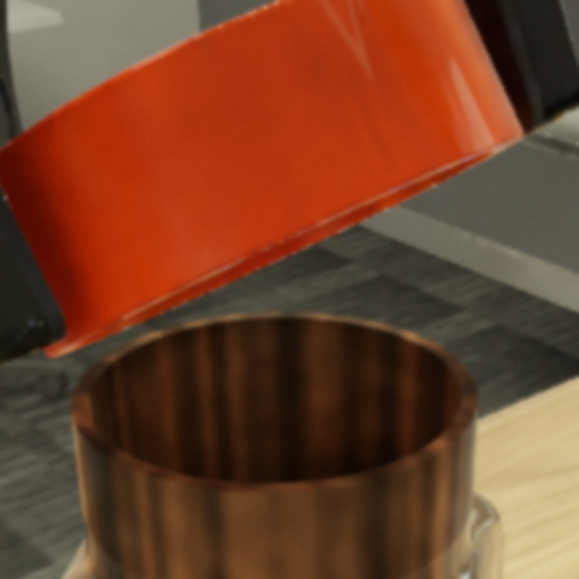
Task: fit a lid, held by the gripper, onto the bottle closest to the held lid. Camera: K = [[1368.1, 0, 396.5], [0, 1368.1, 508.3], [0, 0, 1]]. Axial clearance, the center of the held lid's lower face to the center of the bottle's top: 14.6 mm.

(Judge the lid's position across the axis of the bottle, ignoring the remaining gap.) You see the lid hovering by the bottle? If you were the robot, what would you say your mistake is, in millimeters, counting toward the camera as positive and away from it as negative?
+2 mm
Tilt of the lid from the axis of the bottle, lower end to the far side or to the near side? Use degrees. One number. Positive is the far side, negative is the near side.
-23
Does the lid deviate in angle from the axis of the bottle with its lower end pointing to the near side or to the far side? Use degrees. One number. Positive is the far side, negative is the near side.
-23
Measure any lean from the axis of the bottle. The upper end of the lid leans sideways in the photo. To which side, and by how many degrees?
Left, 23°
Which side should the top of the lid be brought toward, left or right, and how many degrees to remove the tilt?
Right, 23°
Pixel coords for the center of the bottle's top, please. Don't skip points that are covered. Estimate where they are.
[275, 391]
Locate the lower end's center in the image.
[286, 249]
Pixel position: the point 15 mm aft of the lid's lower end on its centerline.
[210, 84]
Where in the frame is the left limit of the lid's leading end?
[50, 358]
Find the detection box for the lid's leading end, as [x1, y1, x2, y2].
[48, 136, 523, 358]
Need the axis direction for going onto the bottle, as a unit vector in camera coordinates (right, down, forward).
[-0.01, 0.85, 0.52]
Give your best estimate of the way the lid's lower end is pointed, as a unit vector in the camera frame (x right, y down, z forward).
[0.42, 0.89, 0.17]
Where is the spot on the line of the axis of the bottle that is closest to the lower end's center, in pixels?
[269, 241]
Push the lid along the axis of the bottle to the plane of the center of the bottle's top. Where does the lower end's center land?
[291, 400]
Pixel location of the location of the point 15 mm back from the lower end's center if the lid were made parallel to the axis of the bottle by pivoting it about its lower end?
[280, 71]
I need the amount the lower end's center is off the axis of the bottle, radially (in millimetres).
2 mm
